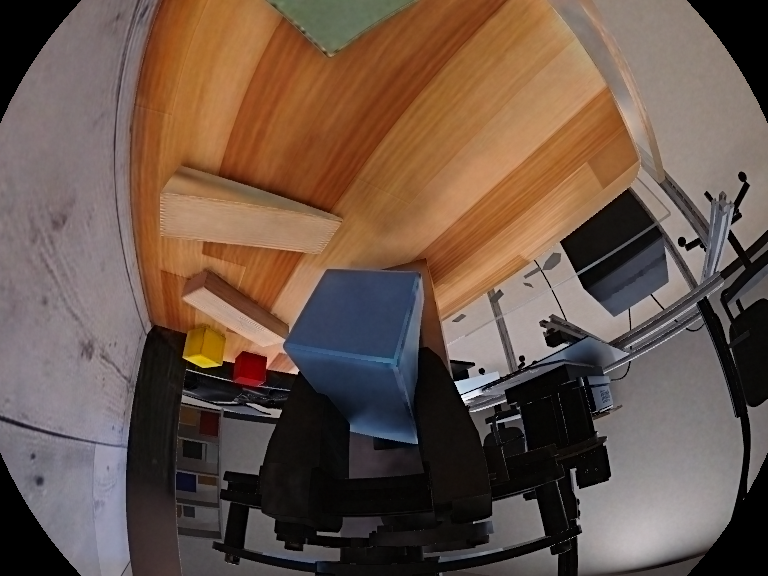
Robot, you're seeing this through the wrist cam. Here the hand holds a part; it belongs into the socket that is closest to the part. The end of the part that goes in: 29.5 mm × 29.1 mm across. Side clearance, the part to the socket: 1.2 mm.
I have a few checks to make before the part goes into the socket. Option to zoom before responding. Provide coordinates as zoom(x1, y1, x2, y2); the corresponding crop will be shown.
zoom(230, 260, 450, 480)
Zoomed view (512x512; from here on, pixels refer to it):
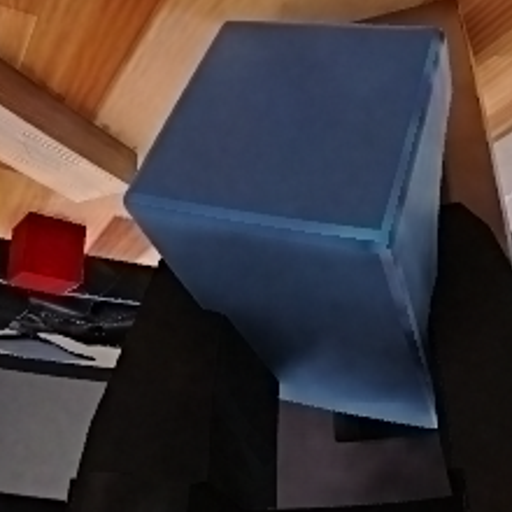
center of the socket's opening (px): (399, 362)
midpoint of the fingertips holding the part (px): (341, 270)
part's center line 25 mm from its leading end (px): (350, 275)
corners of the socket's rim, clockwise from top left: (323, 301), (463, 277), (484, 425), (335, 443)
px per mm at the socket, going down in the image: 4.6
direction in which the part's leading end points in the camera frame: [0.18, 0.71, 0.68]
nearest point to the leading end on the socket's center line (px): (368, 347)
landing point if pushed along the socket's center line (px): (407, 356)
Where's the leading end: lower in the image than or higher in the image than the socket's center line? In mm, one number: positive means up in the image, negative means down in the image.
+1
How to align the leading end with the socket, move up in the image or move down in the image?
down
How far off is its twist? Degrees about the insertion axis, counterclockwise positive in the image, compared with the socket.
-17
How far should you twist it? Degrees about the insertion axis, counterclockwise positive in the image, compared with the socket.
+17
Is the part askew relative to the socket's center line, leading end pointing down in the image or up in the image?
down
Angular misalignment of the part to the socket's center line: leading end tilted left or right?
left
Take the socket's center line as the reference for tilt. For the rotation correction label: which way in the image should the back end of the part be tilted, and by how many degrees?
Left, 6°
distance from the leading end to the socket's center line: 2 mm
